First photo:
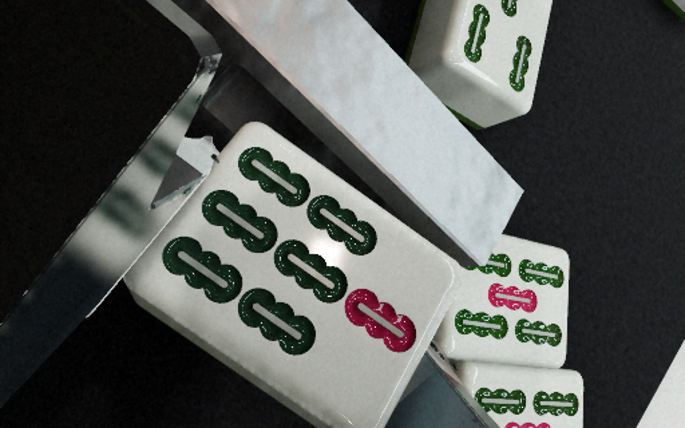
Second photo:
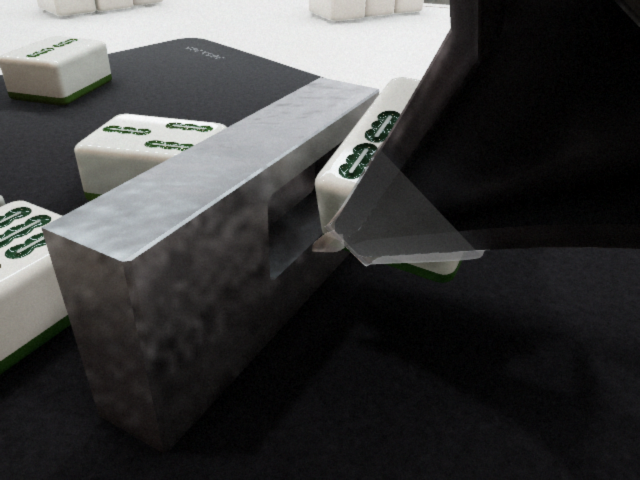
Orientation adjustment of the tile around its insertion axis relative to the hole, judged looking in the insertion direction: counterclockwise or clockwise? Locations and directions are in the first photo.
clockwise
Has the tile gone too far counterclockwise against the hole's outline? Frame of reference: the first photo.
Yes
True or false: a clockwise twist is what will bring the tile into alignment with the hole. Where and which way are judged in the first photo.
True
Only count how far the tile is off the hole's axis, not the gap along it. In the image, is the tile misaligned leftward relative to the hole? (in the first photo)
No
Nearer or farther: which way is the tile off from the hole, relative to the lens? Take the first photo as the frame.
Nearer
